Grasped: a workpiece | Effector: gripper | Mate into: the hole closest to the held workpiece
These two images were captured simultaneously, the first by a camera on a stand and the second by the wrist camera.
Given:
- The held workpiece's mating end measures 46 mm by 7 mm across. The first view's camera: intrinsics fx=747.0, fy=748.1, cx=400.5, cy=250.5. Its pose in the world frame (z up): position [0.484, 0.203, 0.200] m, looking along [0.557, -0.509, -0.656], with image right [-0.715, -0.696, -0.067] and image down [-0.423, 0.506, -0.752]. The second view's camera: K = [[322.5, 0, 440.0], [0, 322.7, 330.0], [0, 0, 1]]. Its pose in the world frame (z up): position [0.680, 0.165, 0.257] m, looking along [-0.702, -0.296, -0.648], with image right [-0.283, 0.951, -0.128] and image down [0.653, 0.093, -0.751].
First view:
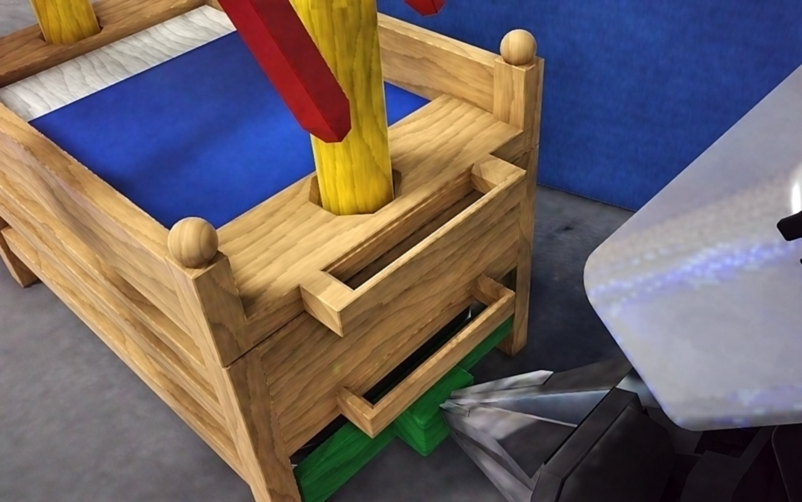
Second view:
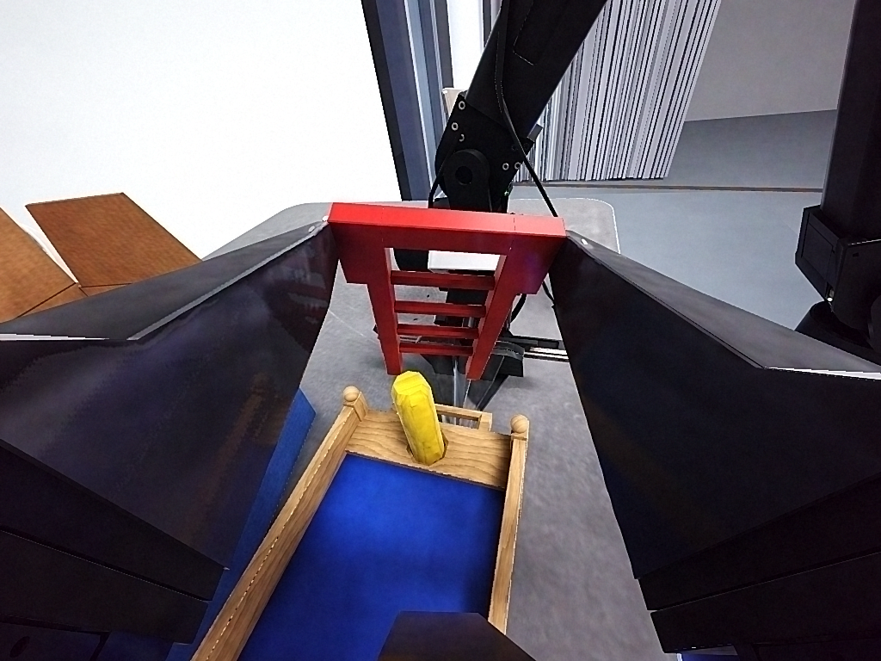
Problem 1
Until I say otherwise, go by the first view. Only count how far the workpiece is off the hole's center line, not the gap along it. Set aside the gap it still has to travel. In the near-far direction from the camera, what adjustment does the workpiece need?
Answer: Move it farther from the camera.

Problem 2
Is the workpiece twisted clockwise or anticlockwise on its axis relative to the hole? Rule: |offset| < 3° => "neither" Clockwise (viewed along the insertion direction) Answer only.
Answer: Anticlockwise

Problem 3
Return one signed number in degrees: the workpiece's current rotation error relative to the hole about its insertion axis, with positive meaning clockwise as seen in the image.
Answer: -14

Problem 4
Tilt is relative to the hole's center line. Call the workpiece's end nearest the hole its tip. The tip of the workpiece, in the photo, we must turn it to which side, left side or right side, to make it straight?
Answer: left

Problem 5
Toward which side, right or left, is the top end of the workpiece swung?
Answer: left
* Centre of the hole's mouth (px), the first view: (418, 221)
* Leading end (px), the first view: (390, 69)
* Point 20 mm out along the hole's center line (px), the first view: (413, 146)
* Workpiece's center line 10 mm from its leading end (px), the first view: (365, 24)
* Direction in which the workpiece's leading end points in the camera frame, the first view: [0.44, 0.68, 0.59]
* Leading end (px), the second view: (433, 374)
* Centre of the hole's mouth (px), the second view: (438, 414)
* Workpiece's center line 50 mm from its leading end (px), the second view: (438, 324)
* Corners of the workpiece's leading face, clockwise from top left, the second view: (391, 367), (475, 372), (476, 380), (390, 376)
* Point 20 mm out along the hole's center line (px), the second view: (433, 393)
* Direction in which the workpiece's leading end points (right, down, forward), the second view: [-0.05, 0.50, 0.87]
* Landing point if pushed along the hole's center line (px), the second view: (443, 417)
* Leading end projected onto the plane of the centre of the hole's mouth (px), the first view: (403, 225)
